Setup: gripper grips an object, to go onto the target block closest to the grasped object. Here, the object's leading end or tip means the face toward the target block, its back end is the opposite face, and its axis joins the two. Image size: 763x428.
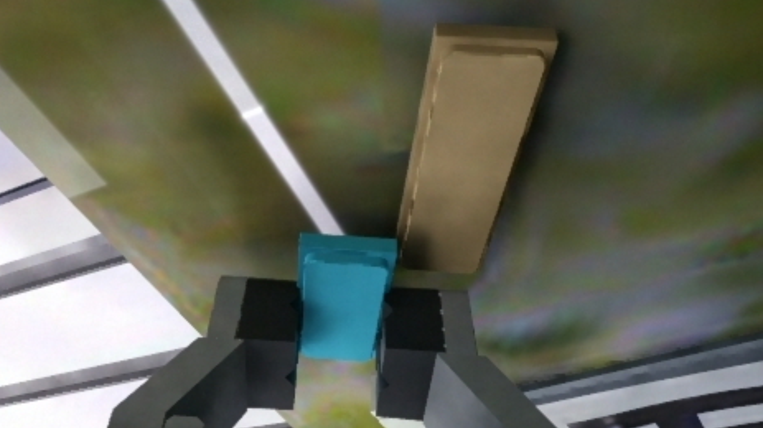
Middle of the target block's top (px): (462, 180)
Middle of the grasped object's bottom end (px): (341, 293)
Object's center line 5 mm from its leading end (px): (340, 315)
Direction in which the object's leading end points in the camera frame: [0.10, -0.80, 0.60]
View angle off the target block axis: 45°
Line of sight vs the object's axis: 53°
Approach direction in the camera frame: [0.12, -0.79, 0.60]
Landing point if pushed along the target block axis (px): (342, 275)
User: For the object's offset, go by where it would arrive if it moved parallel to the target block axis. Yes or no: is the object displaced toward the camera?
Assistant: No
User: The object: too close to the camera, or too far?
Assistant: Too far
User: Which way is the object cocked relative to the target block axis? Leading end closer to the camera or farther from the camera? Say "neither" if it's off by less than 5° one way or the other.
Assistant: neither
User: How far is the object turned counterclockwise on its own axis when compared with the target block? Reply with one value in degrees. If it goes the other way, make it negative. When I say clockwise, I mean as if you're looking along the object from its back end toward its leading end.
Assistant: 0
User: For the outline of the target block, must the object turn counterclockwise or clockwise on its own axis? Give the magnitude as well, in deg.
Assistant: 0°
